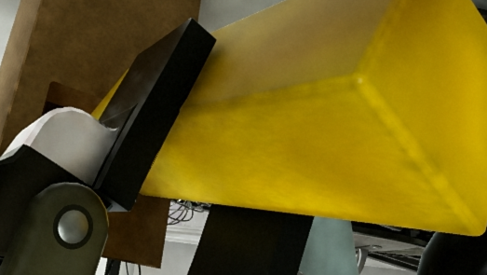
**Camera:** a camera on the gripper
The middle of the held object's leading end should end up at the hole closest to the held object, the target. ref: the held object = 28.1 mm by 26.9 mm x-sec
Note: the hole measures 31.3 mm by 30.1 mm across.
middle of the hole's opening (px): x=86, y=143
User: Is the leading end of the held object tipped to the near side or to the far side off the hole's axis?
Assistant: far side
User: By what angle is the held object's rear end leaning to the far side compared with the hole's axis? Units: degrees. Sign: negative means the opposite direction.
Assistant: -4
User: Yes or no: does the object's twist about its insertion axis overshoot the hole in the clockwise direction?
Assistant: Yes
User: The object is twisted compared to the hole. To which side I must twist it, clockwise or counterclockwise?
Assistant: Counterclockwise
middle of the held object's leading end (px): x=135, y=130
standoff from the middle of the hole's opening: 8 mm
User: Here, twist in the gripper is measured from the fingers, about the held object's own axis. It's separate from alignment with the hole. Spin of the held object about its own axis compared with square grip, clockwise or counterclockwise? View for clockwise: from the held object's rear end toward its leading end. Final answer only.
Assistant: clockwise
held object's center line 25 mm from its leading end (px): x=184, y=123
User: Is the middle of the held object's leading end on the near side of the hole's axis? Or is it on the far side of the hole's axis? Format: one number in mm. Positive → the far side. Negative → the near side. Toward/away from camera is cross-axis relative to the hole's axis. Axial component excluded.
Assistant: 13
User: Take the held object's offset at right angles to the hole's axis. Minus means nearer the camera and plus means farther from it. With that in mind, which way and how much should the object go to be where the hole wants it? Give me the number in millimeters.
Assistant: -13 mm
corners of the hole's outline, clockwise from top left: x=50, y=79, x=138, y=112, x=121, y=205, x=24, y=180
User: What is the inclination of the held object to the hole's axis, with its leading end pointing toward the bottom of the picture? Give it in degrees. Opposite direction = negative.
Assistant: -3
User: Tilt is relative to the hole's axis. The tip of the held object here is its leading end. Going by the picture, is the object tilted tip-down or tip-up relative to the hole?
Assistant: tip-up
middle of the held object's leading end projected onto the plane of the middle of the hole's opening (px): x=122, y=134
